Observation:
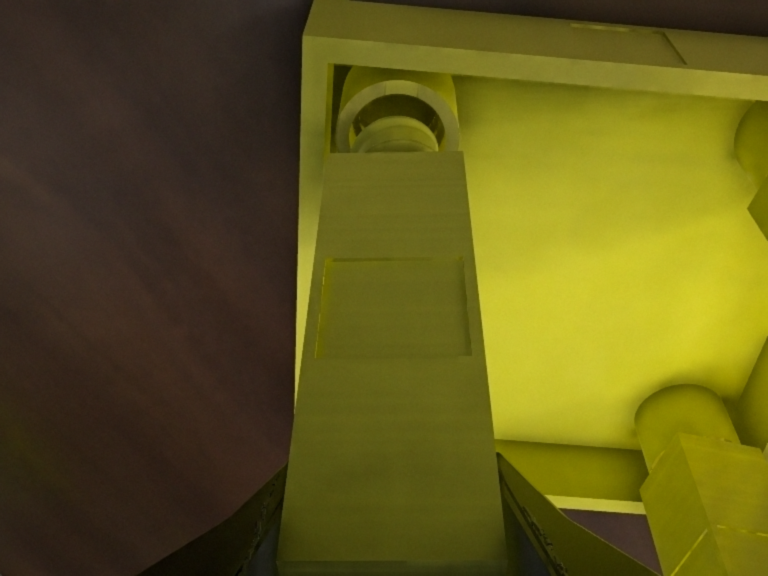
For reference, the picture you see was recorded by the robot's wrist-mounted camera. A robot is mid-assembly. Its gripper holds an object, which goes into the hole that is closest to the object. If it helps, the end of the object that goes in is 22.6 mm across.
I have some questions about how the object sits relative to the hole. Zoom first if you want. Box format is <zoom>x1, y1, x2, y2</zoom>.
<zoom>200, 0, 600, 400</zoom>
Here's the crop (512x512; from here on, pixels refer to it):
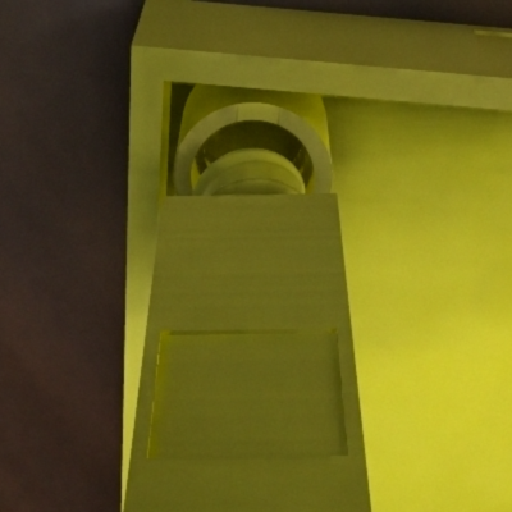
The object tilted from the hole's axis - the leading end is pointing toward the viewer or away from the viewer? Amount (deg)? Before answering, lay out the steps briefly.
If it were straight, the object would be seen about 26° from end-on
It's seen about 31° from end-on
Its tail end leans 31 - 26 = 5° away from the viewer, so its leading end points toward the viewer
Answer: toward, 5°
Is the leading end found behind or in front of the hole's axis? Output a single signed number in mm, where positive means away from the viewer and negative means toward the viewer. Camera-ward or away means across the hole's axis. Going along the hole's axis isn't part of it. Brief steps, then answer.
Leading end at (252, 191), hole at (252, 178)
Gap along the axis ≈ 4.7 mm
Pushed straight in, it lands at (252, 180)
Its miss has a component of 2.0 px away from the viewer
Scale that way ≈ 4.55 px/mm
Offset = 2.0 / 4.55 = 0.4 mm
Answer: 0.4
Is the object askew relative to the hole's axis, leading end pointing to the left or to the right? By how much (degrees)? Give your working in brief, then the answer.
Leading end at (252, 191)
50 mm back along its center line: (251, 353)
If it were straight, that would be at (247, 332)
The difference has a component of 4.8 px to the right
At about 6.22 px/mm, that's 4.8 / 6.22 = 0.8 mm
Its tail end leans asin(0.8 / 50) = 1° that way, so its leading end points to the left
Answer: left, 1°
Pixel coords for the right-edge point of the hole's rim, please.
(314, 180)
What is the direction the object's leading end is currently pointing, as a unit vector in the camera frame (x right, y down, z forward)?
[0.01, -0.65, 0.76]
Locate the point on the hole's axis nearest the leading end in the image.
(252, 189)
